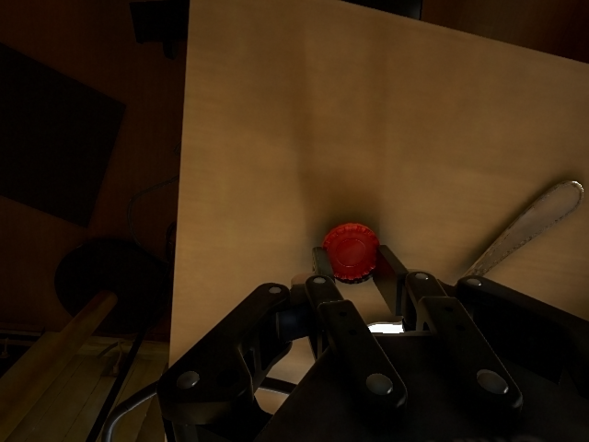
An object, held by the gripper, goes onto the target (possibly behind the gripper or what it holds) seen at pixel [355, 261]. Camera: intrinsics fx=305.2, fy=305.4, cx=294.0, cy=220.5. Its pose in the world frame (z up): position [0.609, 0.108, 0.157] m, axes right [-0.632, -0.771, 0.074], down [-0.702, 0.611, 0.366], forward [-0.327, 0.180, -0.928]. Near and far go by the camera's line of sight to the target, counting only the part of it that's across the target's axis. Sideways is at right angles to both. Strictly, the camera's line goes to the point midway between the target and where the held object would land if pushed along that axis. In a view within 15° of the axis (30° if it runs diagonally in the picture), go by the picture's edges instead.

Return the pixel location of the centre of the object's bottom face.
(349, 249)

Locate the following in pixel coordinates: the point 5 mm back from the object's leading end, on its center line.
(351, 253)

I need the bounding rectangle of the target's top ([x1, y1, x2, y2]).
[327, 235, 382, 285]

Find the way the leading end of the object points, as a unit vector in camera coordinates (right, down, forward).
[-0.04, -0.32, 0.95]

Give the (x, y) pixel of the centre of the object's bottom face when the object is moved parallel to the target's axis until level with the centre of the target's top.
(348, 247)

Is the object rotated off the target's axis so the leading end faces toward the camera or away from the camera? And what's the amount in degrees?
Away, 3 degrees

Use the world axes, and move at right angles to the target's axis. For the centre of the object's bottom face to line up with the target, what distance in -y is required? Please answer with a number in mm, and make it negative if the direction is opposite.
-2

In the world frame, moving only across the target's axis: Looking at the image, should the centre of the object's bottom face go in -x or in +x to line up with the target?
-x

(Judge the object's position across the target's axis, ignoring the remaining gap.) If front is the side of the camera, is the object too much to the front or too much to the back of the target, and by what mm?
Too much to the front, 10 mm.

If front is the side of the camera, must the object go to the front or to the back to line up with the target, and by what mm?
To the back, 10 mm.

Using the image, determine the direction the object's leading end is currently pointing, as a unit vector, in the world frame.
[-0.06, 0.01, -1.00]

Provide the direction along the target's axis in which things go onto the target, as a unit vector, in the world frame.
[0.00, 0.00, -1.00]
